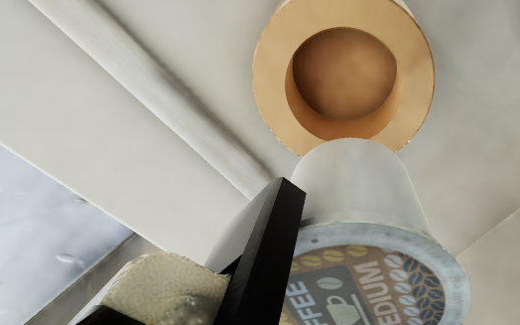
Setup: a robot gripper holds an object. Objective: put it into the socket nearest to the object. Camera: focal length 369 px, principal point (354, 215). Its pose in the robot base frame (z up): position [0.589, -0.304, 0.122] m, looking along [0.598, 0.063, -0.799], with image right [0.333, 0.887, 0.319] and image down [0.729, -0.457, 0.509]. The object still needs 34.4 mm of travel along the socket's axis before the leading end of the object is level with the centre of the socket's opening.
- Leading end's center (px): (350, 189)
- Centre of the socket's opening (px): (343, 91)
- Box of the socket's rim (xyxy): [284, 27, 402, 143]
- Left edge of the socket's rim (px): (284, 89)
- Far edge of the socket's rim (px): (342, 144)
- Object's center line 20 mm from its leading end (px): (351, 233)
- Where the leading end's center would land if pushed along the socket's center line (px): (350, 137)
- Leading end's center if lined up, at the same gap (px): (341, 137)
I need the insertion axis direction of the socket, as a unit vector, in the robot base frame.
[0.00, 0.33, -0.94]
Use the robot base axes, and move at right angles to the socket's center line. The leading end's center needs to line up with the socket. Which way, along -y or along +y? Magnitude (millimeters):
3.5 mm +y
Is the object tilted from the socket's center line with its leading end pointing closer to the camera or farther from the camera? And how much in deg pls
0°
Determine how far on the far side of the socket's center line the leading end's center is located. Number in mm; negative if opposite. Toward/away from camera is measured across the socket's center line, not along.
17.8
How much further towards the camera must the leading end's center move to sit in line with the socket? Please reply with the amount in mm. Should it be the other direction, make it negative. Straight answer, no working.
17.8
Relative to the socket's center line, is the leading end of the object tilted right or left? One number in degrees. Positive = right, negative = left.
-1
